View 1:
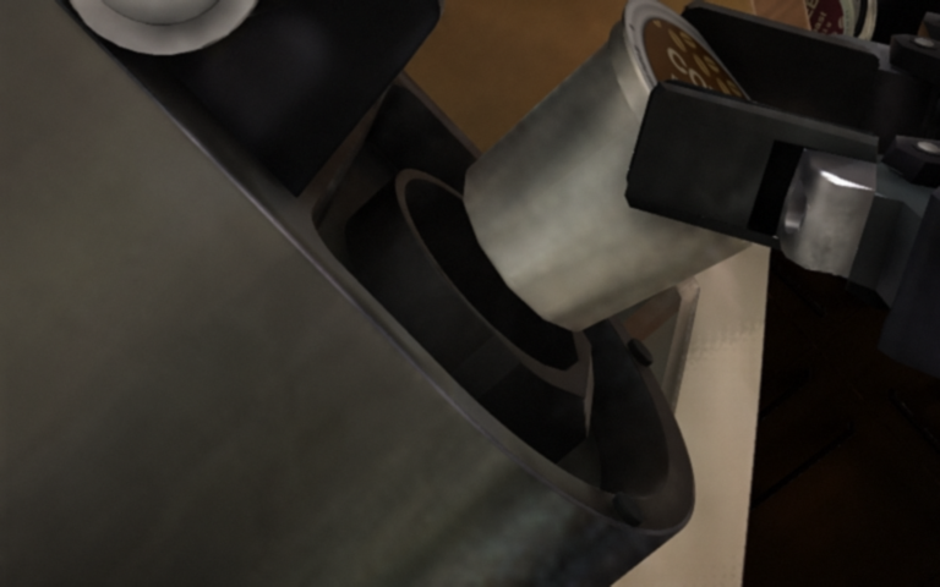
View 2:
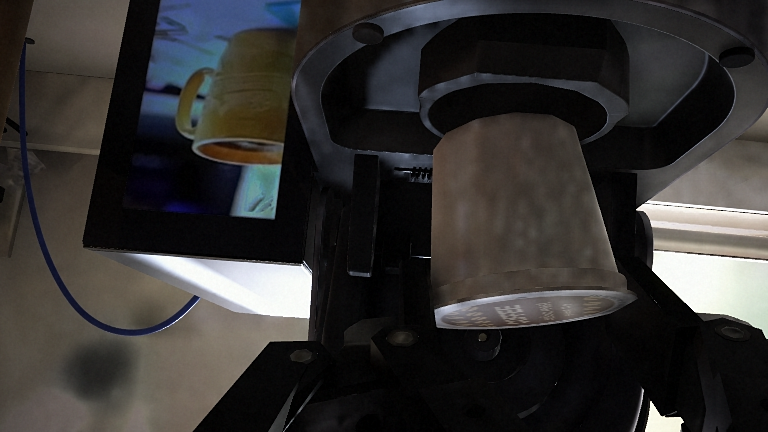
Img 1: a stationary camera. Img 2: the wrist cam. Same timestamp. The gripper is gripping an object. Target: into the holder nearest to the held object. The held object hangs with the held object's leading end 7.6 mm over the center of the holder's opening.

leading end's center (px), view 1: (527, 249)
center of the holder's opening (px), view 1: (491, 274)
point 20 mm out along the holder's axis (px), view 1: (571, 205)
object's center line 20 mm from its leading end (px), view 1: (611, 190)
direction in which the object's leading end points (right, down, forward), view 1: [-0.74, 0.52, 0.42]
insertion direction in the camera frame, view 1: [-0.72, 0.62, 0.30]
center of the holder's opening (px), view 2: (515, 118)
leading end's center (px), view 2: (504, 143)
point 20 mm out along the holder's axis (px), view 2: (513, 191)
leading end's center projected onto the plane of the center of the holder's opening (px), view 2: (504, 116)
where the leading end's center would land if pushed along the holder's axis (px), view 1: (497, 274)
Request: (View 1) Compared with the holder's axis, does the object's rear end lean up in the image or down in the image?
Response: down
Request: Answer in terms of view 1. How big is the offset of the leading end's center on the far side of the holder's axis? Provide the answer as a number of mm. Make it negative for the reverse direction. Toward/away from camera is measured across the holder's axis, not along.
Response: 3.2
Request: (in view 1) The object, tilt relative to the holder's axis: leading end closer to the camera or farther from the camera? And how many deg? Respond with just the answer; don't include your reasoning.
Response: farther, 7°
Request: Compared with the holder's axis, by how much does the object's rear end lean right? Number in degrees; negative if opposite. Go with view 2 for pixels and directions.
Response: 9
